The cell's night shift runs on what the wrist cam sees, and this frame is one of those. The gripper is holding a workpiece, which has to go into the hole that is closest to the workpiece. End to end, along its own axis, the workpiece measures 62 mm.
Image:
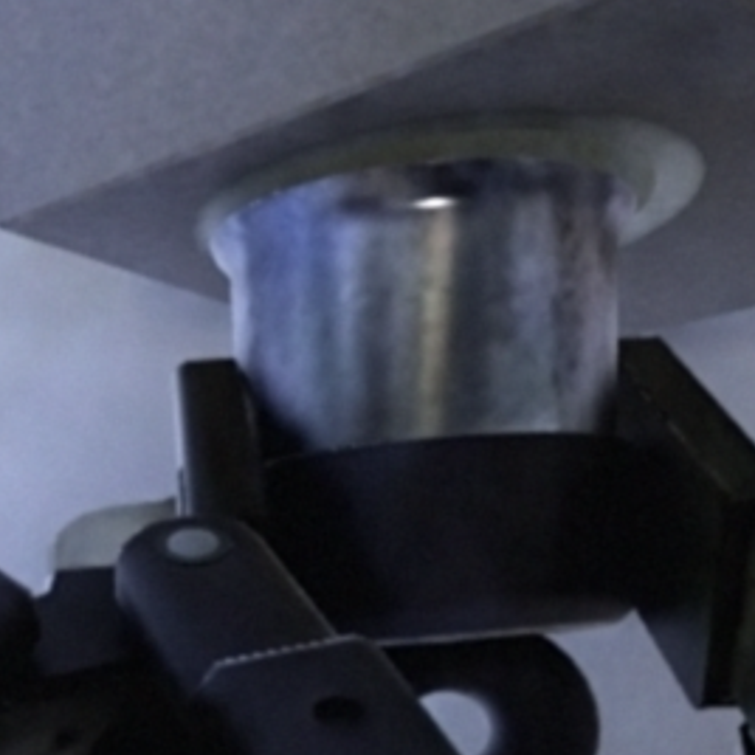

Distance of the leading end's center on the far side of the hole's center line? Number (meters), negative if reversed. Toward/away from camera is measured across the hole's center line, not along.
-0.0063
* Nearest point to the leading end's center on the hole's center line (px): (443, 245)
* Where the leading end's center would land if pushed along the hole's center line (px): (416, 195)
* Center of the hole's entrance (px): (441, 214)
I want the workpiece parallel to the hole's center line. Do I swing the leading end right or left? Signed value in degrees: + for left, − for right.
1
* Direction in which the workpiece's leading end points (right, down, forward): [-0.03, -0.98, 0.17]
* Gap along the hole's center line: 0.0035 m
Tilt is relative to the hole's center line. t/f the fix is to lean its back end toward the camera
true
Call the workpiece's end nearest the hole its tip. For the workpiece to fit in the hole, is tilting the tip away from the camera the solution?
Yes
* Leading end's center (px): (418, 227)
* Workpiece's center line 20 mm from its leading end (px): (429, 420)
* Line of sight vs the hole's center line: 70°
